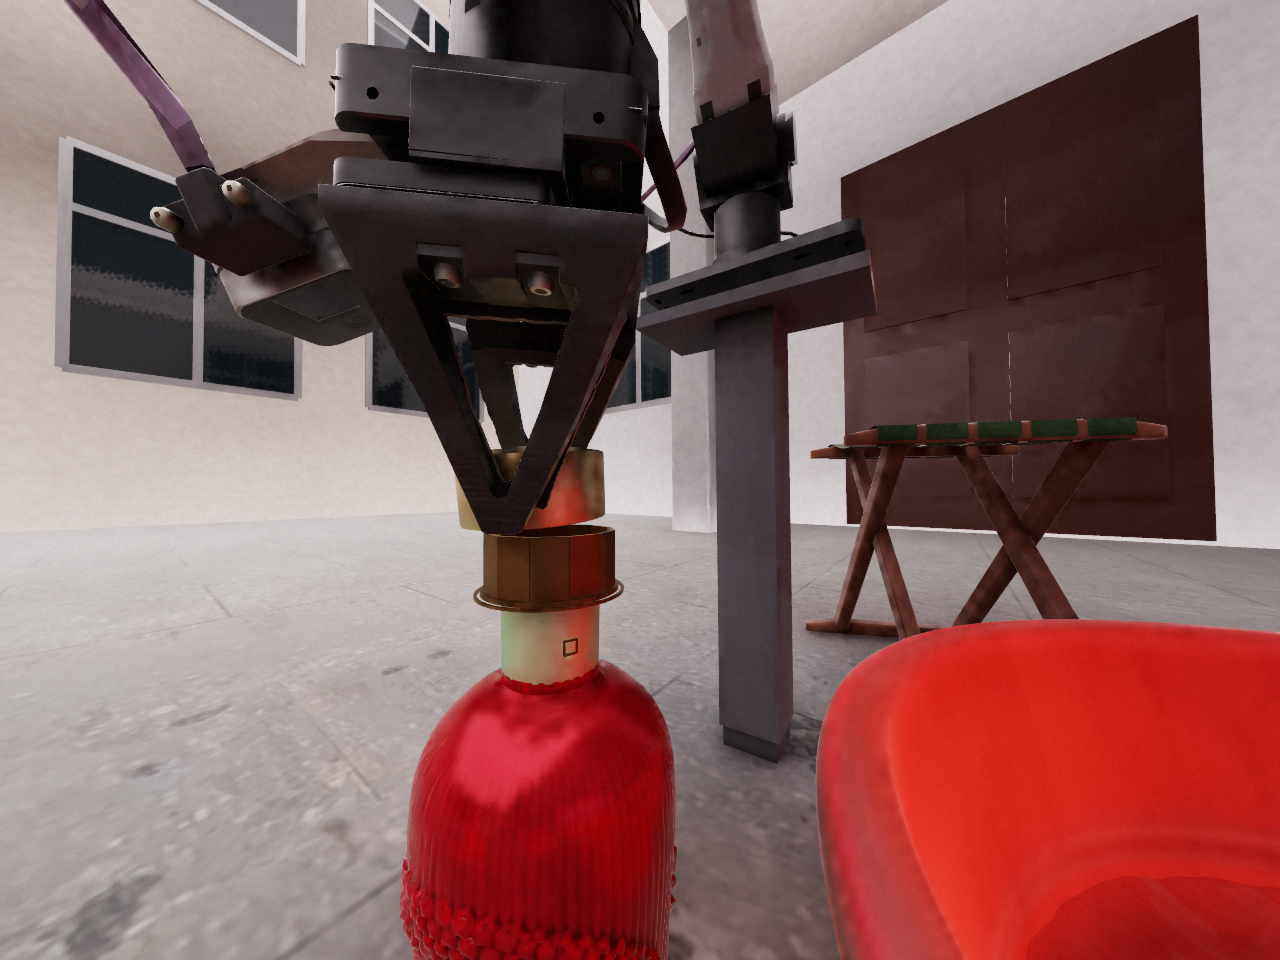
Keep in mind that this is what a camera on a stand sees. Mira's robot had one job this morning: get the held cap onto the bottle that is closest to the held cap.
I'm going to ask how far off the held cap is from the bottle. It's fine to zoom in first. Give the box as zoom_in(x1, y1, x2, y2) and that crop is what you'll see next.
zoom_in(340, 360, 610, 630)
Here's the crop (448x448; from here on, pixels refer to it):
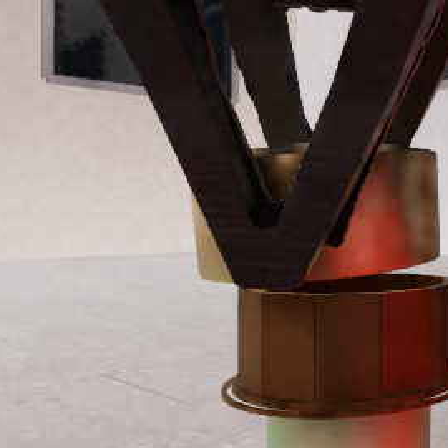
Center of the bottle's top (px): (351, 281)
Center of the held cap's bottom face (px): (325, 264)
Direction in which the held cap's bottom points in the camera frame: [0.06, 1.00, 0.04]
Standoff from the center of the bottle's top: 3.2 mm
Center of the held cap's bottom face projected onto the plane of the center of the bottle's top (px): (325, 279)
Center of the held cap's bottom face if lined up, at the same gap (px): (351, 265)

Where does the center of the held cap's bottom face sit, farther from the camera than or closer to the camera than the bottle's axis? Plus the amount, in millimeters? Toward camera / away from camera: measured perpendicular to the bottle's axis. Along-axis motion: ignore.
Unclear from this view: probably between 7.0 mm closer and 7.0 mm farther. A closer look or another angle would help.

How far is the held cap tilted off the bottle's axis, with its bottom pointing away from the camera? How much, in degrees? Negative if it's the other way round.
+3

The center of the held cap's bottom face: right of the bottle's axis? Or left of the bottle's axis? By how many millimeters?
5.1 mm left

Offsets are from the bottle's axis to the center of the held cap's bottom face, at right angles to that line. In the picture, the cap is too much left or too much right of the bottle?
Too much left

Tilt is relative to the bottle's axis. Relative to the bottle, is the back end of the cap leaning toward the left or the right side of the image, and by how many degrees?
Toward the left side, 4 degrees

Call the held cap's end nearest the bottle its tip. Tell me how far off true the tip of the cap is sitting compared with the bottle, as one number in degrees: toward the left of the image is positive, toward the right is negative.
-4°
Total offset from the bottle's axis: 7.3 mm
